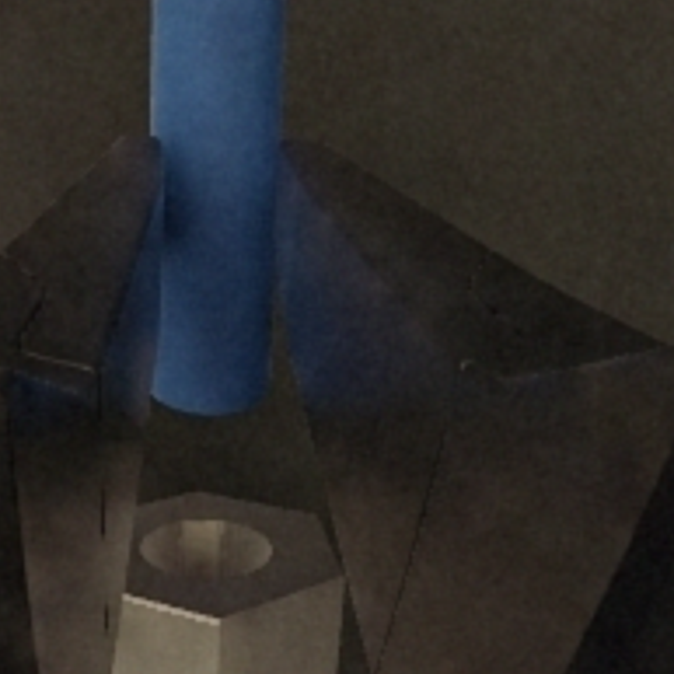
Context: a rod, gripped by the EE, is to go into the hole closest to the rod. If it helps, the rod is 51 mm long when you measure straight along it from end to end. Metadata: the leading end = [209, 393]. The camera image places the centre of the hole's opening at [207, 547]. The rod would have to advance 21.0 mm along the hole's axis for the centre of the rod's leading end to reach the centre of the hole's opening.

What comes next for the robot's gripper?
Tilt the rod's tail end 9 deg away from the camera, pivoting on its leading end. Then slide it straight in.
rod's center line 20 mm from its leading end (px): [214, 240]
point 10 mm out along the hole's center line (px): [208, 477]
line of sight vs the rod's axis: 62 deg
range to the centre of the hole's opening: 13.1 cm
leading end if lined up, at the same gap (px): [210, 395]
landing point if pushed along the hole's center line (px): [205, 545]
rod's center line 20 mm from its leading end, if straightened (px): [213, 233]
